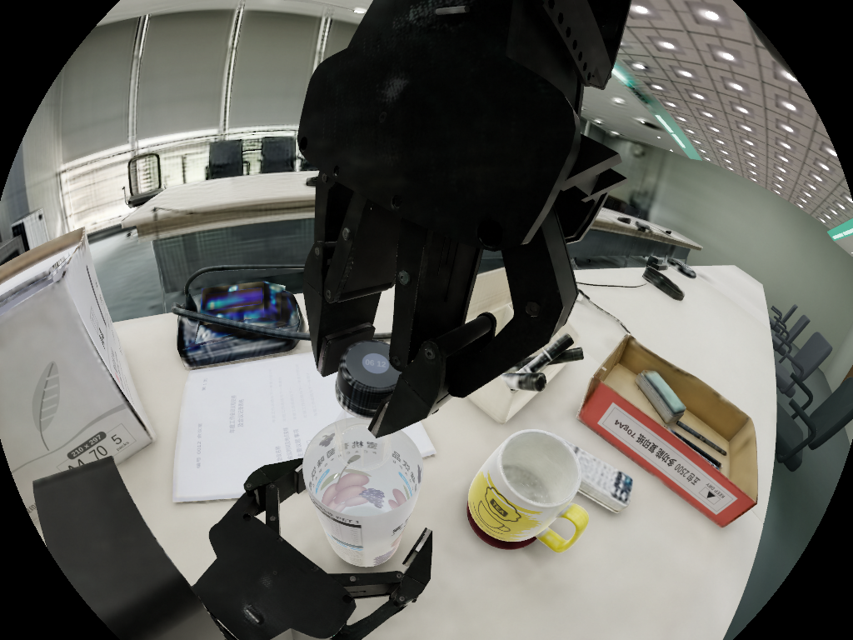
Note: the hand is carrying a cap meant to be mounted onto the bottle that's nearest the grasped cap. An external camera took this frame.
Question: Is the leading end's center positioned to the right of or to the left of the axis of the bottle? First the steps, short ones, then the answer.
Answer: Leading end at (368, 392), bottle at (363, 424)
Gap along the axis ≈ 6.3 mm
Pushed straight on, it lands at (368, 400)
Its miss has a component of 4.9 px right
Scale that way ≈ 2.16 px/mm
Offset = 4.9 / 2.16 = 2.3 mm
Answer: right

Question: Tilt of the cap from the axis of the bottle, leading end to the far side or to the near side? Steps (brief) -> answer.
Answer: Leading end at (368, 392)
20 mm back along its center line: (375, 363)
If it were straight, that would be at (370, 360)
The difference has a component of 2.9 px to the near side
At about 1.59 px/mm, that's 2.9 / 1.59 = 1.8 mm
Its upper end leans asin(1.8 / 20) = 5° that way, so its leading end points to the far side
Answer: far side

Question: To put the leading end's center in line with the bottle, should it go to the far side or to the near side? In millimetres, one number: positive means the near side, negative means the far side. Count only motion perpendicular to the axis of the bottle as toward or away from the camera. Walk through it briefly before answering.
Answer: Leading end at (368, 392), bottle at (363, 424)
Gap along the axis ≈ 6.3 mm
Pushed straight on, it lands at (368, 400)
Its miss has a component of 23.7 px to the far side
Scale that way ≈ 1.67 px/mm
Offset = 23.7 / 1.67 = 14.2 mm
Answer: 14.2

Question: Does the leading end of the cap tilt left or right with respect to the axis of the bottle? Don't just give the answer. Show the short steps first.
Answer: Leading end at (368, 392)
20 mm back along its center line: (375, 363)
If it were straight, that would be at (370, 360)
The difference has a component of 5.3 px right
At about 2.37 px/mm, that's 5.3 / 2.37 = 2.2 mm
Its upper end leans asin(2.2 / 20) = 6° that way, so its leading end points left
Answer: left

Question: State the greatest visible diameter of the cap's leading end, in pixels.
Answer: 68 px

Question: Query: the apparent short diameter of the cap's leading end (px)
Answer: 53 px

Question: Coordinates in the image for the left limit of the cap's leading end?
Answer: (334, 388)

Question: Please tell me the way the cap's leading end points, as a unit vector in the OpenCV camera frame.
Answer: [-0.27, 0.76, 0.59]

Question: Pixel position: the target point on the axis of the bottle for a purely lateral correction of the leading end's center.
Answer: (363, 416)

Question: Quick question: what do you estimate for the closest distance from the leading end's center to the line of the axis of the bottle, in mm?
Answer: 14.4 mm
